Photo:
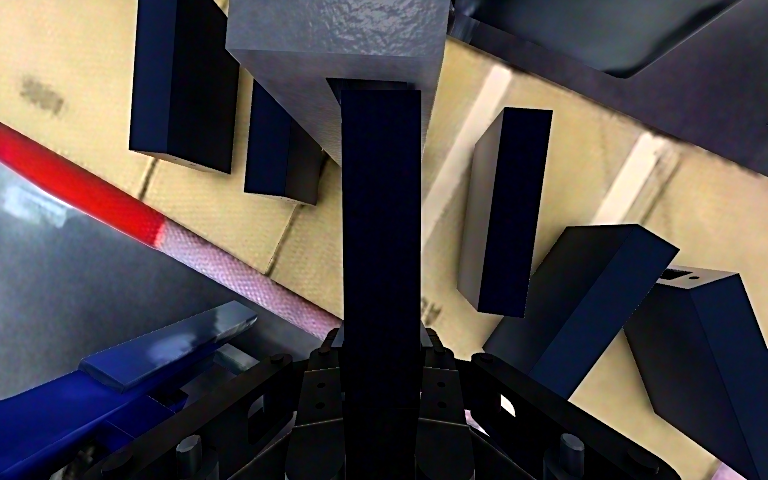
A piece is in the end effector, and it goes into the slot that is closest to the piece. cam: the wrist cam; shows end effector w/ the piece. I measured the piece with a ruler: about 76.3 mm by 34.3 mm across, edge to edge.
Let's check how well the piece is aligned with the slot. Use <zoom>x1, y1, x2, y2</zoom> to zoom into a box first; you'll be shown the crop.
<zoom>160, 0, 610, 450</zoom>
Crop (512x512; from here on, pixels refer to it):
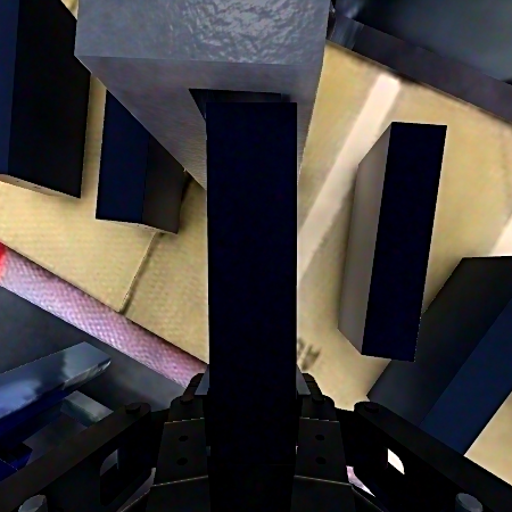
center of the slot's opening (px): (246, 138)
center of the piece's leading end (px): (251, 144)
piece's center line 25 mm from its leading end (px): (251, 193)
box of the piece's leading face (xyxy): [205, 101, 297, 168]
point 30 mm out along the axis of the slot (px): (240, 196)
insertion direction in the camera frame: [0.11, -0.99, -0.04]
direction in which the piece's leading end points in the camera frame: [-0.01, -1.00, -0.05]
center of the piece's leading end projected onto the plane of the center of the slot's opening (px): (252, 136)

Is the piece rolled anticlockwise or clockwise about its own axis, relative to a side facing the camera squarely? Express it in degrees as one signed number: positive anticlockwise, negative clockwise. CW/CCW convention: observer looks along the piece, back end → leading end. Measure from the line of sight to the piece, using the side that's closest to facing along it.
0

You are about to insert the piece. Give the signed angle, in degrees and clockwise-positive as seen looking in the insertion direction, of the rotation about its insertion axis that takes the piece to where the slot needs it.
-6°

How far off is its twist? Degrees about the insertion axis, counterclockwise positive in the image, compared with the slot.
-6

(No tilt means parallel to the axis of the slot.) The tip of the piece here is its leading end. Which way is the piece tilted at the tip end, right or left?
Left

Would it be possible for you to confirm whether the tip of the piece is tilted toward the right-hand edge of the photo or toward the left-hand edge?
It is tilted toward the left-hand edge.

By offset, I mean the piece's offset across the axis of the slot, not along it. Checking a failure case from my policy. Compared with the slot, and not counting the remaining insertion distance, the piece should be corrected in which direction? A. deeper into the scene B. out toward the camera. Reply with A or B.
A

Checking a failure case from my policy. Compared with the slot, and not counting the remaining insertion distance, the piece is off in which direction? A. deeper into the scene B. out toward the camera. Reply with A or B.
B

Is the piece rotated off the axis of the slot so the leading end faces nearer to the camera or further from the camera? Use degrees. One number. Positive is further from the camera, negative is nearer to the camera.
0

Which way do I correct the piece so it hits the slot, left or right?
left

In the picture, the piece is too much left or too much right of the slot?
Too much right
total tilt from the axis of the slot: 7°
